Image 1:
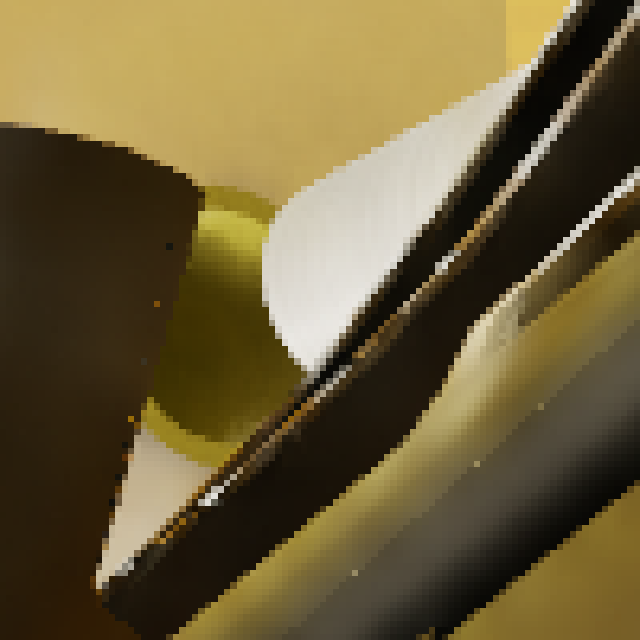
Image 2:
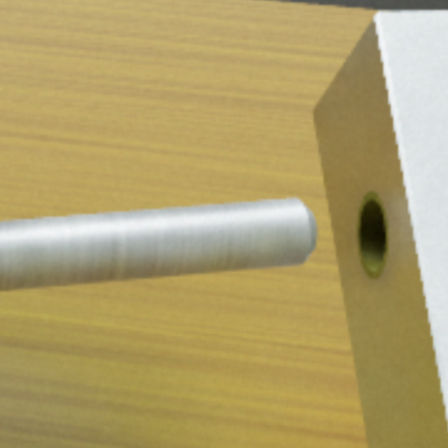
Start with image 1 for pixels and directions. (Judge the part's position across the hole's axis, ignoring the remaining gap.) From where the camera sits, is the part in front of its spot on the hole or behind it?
in front
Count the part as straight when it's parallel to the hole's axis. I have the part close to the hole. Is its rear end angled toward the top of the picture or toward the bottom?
Top
